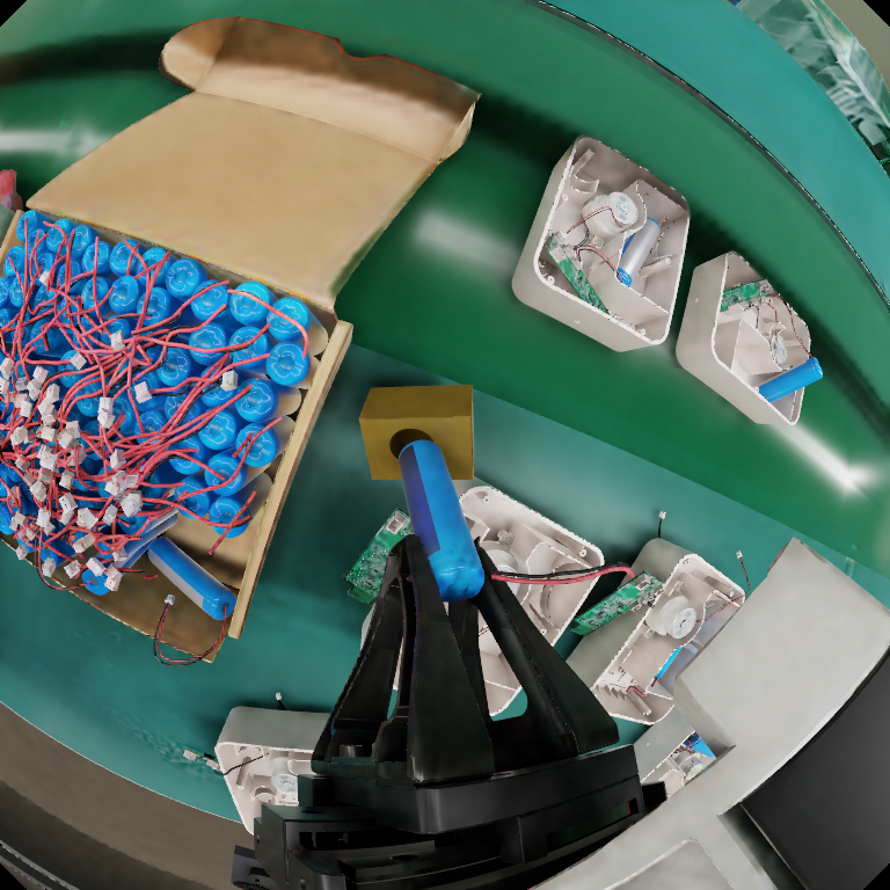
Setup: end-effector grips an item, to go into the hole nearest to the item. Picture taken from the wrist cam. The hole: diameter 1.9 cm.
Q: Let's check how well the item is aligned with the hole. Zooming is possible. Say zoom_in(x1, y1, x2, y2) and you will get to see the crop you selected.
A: zoom_in(330, 410, 510, 590)
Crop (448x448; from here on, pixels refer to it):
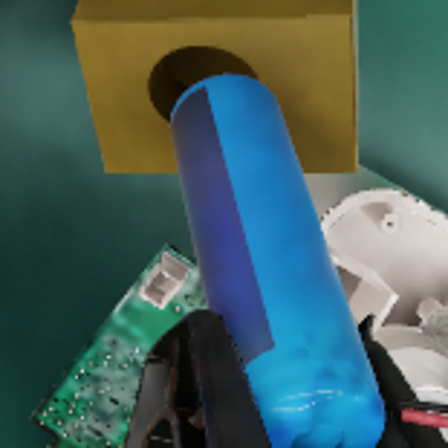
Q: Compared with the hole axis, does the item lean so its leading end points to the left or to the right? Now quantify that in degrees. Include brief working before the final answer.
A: Leading end at (224, 117)
50 mm back along its center line: (288, 346)
If it were straight, that would be at (184, 363)
The difference has a component of 99.3 px to the right
At about 7.72 px/mm, that's 99.3 / 7.72 = 12.9 mm
Its back end leans asin(12.9 / 50) = 15° that way, so its leading end points to the left
Answer: left, 15°
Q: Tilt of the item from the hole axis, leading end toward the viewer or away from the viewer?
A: away
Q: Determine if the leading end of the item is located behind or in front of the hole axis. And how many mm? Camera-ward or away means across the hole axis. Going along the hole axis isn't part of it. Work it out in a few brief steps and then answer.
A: Leading end at (224, 117), hole at (204, 92)
Gap along the axis ≈ 2.9 mm
Pushed straight in, it lands at (226, 106)
Its miss has a component of 9.8 px away from the viewer
Scale that way ≈ 4.64 px/mm
Offset = 9.8 / 4.64 = 2.1 mm
Answer: behind, 2.1 mm
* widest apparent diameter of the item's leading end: 110 px
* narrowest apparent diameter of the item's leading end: 87 px
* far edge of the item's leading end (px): (217, 160)
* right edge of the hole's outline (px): (261, 102)
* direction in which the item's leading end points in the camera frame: [-0.21, -0.57, 0.79]
